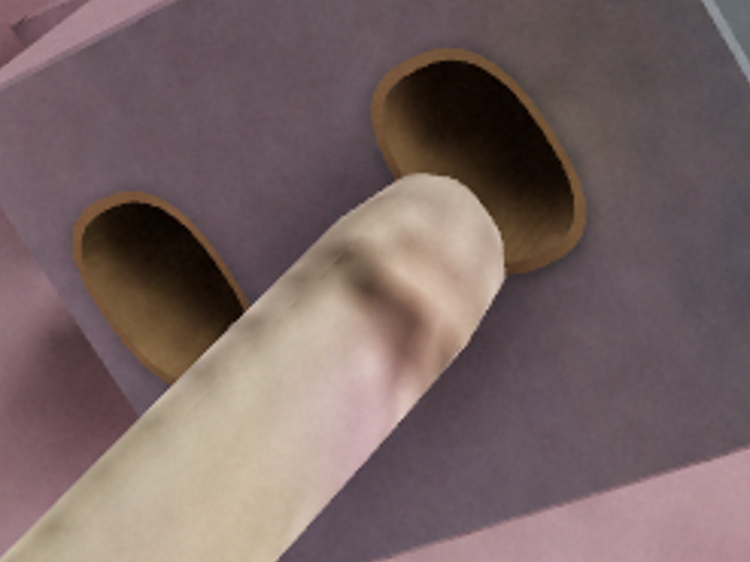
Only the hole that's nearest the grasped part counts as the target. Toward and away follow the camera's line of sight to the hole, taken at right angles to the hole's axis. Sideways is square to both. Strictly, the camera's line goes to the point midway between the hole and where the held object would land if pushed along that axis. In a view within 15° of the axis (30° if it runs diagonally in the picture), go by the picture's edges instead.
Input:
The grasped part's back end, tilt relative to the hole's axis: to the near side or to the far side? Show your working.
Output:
If it were straight, the grasped part would be seen about 38° from end-on
It's seen about 54° from end-on
Its back end leans 54 - 38 = 16° to the far side, so its leading end points to the near side
=> far side
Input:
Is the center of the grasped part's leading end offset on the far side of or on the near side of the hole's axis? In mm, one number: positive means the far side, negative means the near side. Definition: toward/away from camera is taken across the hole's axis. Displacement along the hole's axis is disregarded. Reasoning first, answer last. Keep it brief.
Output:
Leading end at (464, 216), hole at (477, 163)
Gap along the axis ≈ 2.4 mm
Pushed straight in, it lands at (475, 203)
Its miss has a component of 31.4 px to the far side
Scale that way ≈ 9.36 px/mm
Offset = 31.4 / 9.36 = 3.4 mm
=> 3.4
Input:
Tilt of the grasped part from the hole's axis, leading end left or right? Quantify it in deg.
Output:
right, 2°
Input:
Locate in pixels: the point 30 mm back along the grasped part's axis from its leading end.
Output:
(248, 446)
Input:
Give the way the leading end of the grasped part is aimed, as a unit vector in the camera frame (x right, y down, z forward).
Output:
[0.56, -0.57, 0.61]
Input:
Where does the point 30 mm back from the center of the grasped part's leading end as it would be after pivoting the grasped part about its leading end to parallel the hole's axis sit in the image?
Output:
(301, 405)
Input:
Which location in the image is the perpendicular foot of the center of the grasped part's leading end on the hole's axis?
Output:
(465, 176)
